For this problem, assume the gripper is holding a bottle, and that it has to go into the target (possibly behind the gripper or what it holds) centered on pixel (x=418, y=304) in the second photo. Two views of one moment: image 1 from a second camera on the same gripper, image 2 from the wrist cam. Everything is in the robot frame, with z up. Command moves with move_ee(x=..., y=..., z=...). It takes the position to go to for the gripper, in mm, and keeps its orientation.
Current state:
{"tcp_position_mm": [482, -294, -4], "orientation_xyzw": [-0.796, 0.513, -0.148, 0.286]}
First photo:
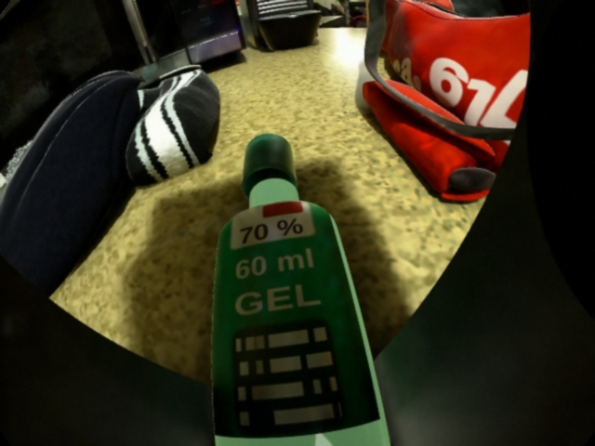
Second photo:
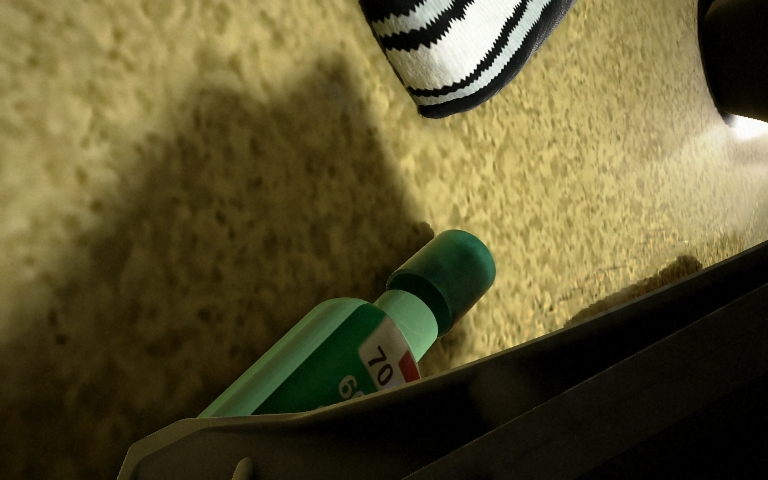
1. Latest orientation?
[-0.796, 0.513, -0.148, 0.286]
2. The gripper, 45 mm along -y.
move_ee(x=482, y=-339, z=-4)
